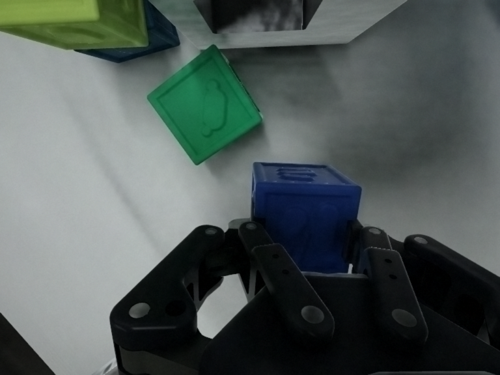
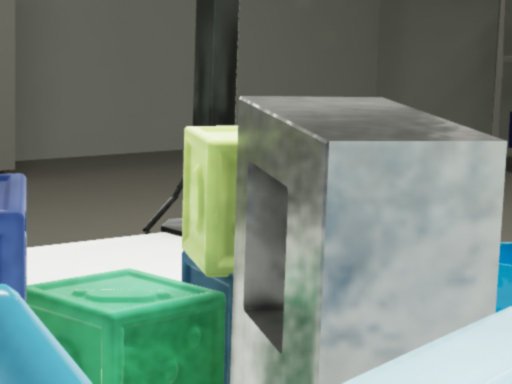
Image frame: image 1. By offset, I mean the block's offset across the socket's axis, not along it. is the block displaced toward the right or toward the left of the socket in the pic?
toward the right
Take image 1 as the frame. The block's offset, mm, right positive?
22.0 mm
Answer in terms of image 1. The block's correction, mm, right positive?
-22.0 mm
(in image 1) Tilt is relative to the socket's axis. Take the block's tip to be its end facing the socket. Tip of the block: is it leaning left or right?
Right.
